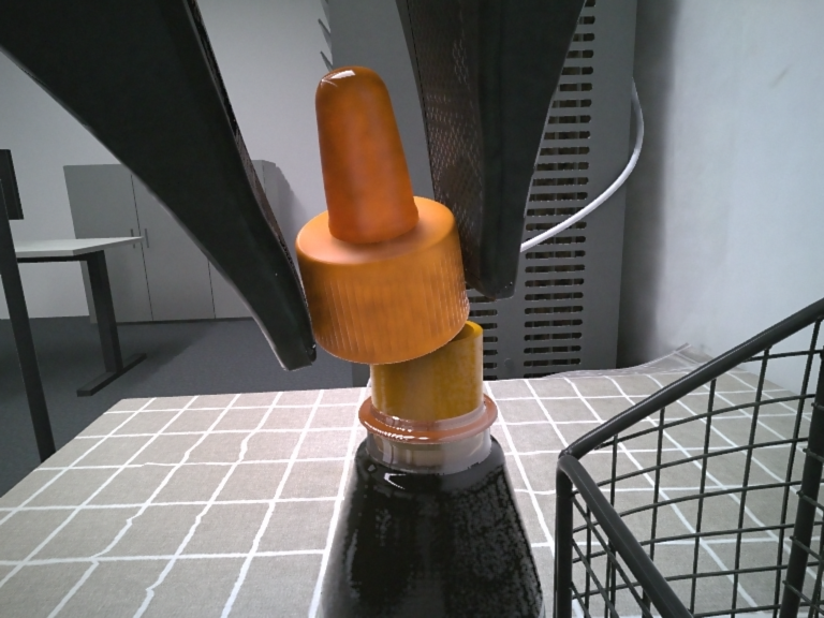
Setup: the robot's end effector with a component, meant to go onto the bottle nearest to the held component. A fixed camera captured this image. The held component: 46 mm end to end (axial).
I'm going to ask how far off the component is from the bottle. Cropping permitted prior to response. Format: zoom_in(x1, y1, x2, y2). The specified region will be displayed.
zoom_in(150, 10, 650, 510)
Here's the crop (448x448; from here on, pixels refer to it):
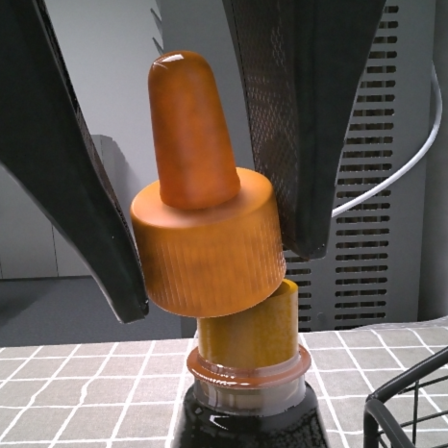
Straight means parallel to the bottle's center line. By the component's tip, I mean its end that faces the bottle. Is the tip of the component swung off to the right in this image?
Yes.
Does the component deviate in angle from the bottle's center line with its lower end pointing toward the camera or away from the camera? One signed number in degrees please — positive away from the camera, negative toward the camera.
21
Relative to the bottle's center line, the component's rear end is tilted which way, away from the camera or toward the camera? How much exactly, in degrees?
toward, 21°
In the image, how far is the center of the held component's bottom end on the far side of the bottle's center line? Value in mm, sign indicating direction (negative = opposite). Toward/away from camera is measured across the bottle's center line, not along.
-8.0
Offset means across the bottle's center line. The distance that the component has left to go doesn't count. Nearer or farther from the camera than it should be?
nearer
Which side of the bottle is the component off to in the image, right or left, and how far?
Left, 7.2 mm
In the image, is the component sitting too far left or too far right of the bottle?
Left
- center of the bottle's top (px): (246, 287)
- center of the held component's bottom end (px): (215, 273)
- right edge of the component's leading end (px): (285, 265)
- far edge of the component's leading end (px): (213, 238)
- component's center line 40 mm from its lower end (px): (183, 88)
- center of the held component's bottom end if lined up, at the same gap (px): (245, 264)
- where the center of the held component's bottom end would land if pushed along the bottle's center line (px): (216, 297)
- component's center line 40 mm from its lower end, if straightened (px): (207, 84)
